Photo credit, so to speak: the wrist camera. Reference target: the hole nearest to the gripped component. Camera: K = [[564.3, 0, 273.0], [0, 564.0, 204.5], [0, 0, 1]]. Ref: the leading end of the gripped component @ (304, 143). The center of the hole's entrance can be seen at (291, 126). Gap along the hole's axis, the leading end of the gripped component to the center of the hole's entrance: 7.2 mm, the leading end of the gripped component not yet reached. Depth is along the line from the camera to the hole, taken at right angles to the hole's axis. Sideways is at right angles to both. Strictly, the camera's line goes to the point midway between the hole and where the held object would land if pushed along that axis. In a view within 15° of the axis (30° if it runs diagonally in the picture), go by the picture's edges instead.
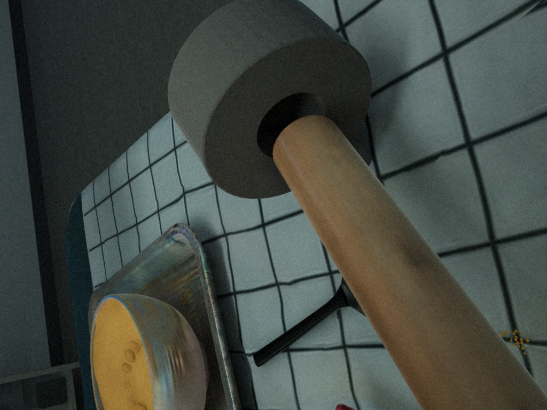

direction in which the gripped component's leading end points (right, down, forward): [-0.36, -0.65, 0.67]
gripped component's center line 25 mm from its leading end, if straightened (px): (340, 185)
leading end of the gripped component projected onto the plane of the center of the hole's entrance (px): (295, 133)
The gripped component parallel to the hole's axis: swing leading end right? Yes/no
no
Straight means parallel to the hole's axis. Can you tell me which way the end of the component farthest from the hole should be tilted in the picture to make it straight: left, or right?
Right
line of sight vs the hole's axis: 48 degrees
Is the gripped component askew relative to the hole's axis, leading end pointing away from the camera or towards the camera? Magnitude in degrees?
6 degrees away
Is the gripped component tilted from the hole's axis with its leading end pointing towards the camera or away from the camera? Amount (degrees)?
6 degrees away
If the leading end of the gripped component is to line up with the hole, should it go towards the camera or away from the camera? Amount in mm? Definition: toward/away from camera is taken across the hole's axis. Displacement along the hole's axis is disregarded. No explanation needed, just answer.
4 mm towards
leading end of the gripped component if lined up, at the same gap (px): (301, 137)
